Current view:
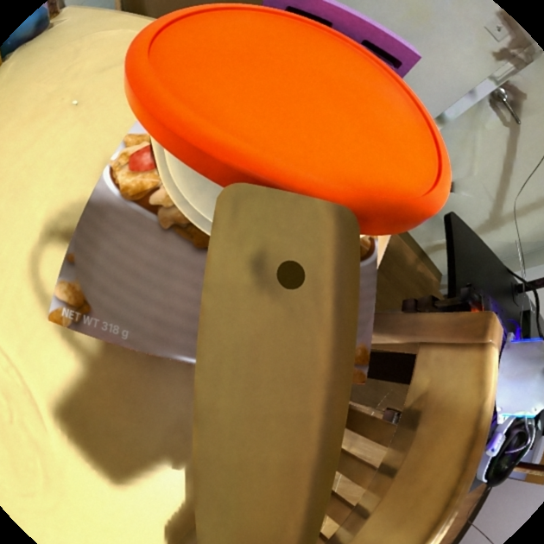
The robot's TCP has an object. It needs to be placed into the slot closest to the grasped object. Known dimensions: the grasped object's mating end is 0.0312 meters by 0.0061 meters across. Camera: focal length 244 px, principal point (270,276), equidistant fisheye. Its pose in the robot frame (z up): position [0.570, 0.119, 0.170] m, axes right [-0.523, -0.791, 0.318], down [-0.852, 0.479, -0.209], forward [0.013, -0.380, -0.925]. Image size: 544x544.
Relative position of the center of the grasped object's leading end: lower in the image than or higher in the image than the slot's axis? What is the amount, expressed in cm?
0.0 cm
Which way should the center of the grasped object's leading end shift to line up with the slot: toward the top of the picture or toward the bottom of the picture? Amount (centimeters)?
0.0 cm
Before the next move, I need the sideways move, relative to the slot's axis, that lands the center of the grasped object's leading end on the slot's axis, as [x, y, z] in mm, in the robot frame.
[9.0, 8.7, -4.0]
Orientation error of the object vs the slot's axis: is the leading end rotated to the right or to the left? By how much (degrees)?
6.9 degrees left
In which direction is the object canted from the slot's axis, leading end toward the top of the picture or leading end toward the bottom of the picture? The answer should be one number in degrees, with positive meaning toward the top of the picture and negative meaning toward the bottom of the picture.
2.3
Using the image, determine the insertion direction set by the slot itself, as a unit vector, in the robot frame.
[0.70, -0.72, 0.00]
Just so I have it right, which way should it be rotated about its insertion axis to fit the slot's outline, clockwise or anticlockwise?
Clockwise
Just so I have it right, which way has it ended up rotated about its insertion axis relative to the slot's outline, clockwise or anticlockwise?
Anticlockwise
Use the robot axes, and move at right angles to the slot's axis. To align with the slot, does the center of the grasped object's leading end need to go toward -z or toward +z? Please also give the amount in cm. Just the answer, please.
0.4 cm -z
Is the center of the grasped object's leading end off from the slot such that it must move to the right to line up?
no
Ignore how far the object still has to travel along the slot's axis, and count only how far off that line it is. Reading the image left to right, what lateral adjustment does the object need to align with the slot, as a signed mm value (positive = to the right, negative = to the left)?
-13 mm
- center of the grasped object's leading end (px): (292,200)
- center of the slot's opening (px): (308,18)
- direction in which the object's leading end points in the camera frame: [0.09, -0.97, 0.25]
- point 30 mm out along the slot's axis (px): (303,26)
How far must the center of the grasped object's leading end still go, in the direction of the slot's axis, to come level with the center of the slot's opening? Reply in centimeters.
Hard to tell when looking along the axis: about 16 to 18.2 cm. A look from the side would help.
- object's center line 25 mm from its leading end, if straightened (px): (268,315)
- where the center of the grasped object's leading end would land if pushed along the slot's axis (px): (327,21)
